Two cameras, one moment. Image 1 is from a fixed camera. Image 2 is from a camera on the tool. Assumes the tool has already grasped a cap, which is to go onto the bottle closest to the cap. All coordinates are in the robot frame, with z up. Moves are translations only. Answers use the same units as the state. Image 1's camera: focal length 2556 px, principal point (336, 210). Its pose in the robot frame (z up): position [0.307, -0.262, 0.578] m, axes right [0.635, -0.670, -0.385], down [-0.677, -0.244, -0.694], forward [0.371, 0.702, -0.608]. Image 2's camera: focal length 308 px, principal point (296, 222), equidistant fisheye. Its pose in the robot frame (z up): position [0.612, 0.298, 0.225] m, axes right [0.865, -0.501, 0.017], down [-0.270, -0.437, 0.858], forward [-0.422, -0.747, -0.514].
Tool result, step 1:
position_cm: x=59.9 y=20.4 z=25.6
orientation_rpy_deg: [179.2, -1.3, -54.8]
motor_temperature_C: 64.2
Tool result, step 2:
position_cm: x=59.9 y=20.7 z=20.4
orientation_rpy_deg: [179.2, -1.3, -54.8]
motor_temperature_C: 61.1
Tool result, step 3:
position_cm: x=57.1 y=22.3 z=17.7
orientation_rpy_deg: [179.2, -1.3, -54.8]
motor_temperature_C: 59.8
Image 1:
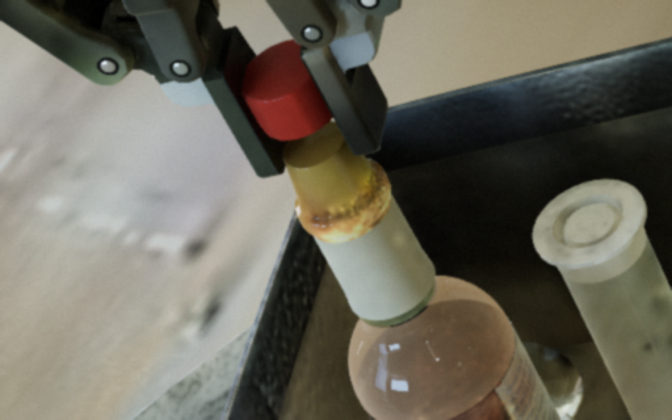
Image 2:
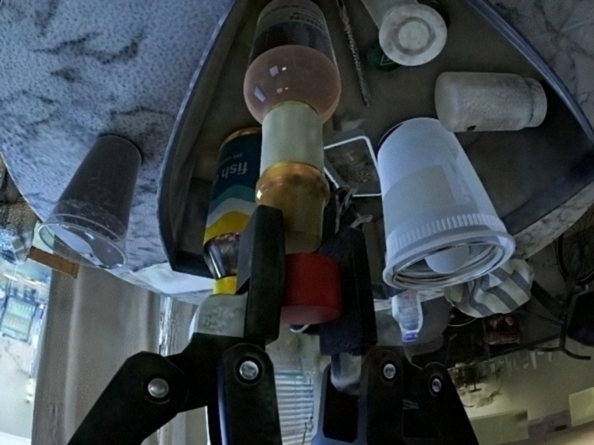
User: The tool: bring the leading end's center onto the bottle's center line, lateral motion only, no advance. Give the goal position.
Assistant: x=56.8 y=22.2 z=17.7
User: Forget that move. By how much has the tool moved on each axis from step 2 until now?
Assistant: x=-2.8 y=1.6 z=-2.7
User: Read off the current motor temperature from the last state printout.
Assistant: 59.8 C
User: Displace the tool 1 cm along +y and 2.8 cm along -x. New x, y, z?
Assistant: x=54.3 y=23.3 z=17.7
